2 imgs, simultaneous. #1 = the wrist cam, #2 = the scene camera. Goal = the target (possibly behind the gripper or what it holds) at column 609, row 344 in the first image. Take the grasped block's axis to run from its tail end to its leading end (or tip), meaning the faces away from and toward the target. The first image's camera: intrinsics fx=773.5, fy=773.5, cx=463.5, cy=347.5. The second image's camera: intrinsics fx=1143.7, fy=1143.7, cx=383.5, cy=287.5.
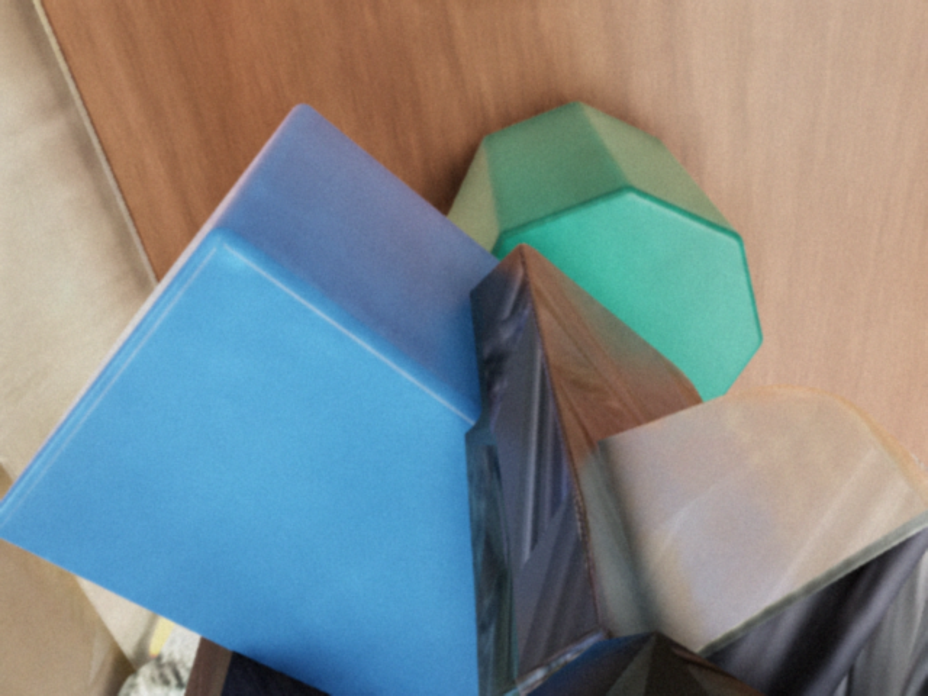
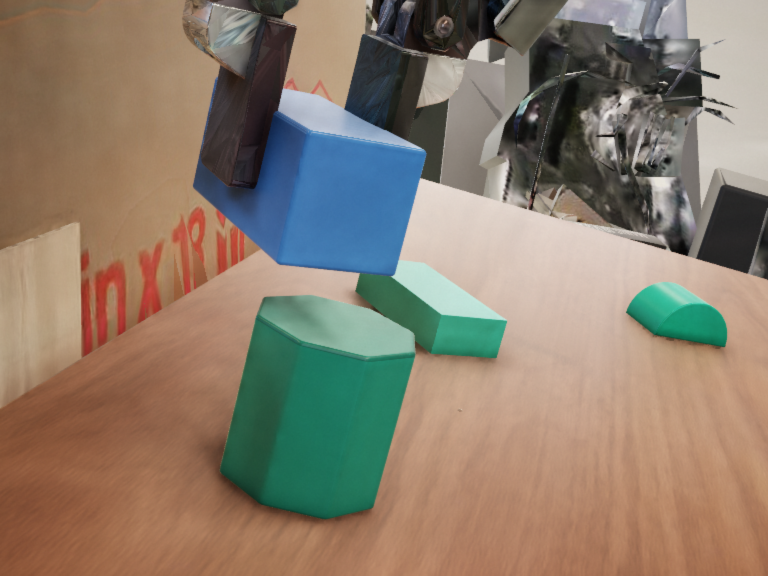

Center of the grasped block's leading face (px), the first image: (455, 393)
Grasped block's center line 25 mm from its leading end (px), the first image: (459, 577)
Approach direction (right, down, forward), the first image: [-0.03, -0.52, 0.85]
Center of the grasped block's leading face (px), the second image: (286, 230)
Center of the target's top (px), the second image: (338, 323)
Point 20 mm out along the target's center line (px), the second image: (359, 242)
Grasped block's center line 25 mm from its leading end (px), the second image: (310, 127)
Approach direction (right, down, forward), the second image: [-0.25, 0.93, 0.26]
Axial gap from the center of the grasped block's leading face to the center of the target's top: 16.0 mm
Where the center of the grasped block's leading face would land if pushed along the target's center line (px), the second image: (271, 293)
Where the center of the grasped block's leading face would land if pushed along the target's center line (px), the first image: (452, 318)

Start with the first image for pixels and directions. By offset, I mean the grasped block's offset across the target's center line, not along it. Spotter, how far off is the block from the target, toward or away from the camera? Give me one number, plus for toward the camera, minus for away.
+8.4 mm

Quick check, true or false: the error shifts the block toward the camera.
True

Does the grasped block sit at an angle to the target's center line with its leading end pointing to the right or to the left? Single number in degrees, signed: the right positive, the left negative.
0

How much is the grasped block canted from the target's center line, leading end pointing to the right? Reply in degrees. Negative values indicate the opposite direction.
0

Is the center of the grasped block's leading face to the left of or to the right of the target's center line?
Left
